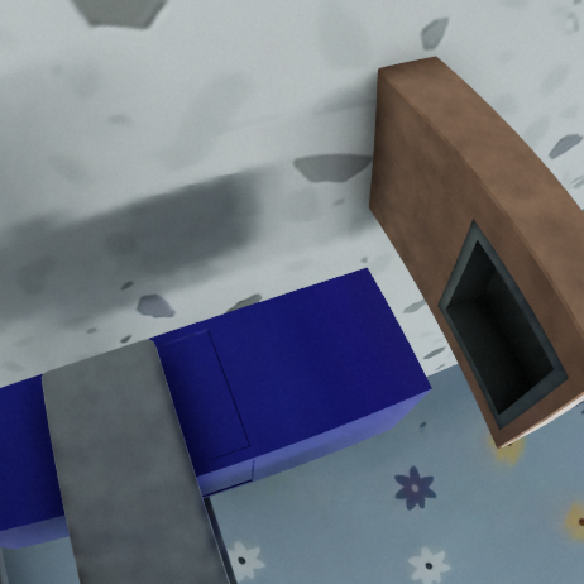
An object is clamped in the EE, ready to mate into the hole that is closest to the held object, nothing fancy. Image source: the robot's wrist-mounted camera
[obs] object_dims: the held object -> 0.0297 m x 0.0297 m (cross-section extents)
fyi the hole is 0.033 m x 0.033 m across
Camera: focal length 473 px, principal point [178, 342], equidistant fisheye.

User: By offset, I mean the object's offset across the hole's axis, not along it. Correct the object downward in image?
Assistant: Yes
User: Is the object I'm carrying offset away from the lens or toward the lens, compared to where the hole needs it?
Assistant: It's offset away from the lens.
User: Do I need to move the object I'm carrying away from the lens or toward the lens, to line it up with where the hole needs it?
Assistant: I need to move it toward the lens.
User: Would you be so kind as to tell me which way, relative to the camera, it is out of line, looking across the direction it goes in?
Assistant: Away from the camera
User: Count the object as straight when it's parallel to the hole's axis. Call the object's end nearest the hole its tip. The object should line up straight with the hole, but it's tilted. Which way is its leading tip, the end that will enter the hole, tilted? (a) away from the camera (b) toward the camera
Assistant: a
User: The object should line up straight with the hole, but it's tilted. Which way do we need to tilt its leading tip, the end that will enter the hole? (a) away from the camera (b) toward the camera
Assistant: b
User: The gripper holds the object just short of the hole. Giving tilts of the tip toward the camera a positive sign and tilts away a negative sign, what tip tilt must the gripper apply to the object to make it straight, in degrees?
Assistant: +7°
